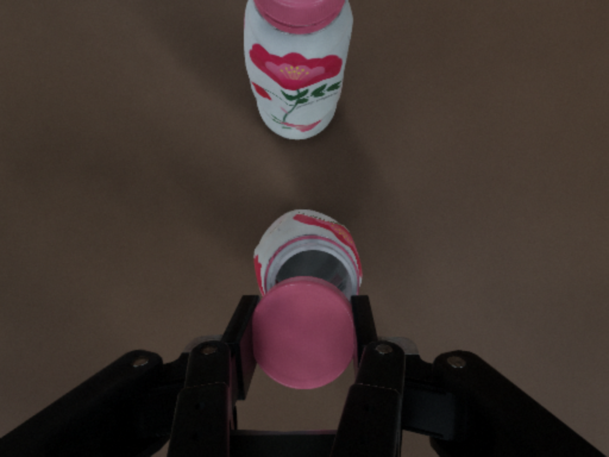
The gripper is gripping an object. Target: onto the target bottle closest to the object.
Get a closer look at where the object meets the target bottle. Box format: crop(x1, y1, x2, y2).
crop(190, 197, 450, 457)
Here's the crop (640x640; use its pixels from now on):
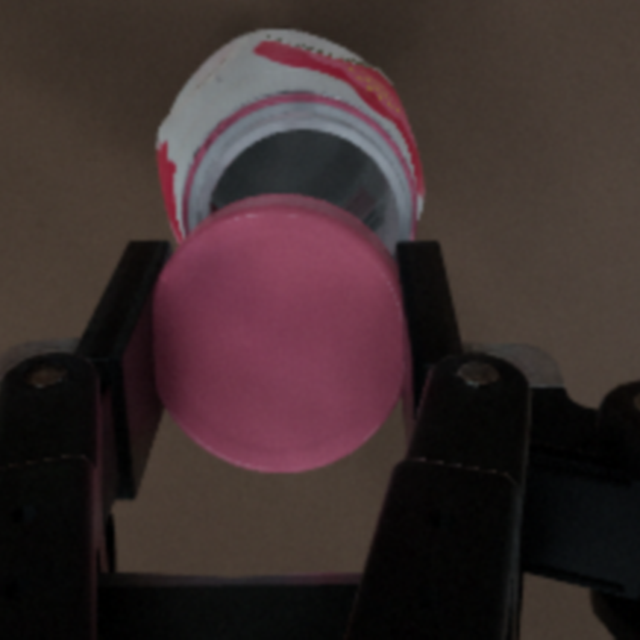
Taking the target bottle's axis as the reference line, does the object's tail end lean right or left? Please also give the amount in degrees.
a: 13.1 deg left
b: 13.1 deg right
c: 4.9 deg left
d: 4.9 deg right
c
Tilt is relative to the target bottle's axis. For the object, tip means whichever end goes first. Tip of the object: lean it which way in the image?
Left
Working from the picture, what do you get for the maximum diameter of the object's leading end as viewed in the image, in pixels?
257
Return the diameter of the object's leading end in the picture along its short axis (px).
251
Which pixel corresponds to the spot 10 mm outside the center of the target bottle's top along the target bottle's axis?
(306, 237)
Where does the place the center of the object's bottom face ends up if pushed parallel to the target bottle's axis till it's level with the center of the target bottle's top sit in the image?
(281, 316)
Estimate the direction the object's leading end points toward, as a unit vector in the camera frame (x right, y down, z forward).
[0.06, -0.01, 1.00]
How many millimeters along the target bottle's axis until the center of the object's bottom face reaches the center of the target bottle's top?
Hard to tell from nearly end-on: roughly 0 to 9 mm. A look from the side would settle it.
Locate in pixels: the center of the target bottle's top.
(303, 224)
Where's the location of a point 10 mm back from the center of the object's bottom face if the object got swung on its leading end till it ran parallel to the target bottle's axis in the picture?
(283, 339)
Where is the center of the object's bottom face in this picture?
(282, 320)
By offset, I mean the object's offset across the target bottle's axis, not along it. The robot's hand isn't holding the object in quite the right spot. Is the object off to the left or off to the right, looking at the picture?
It's off to the left.
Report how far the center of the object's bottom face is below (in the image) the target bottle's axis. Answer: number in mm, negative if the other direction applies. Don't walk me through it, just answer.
+15
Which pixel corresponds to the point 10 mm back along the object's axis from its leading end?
(277, 337)
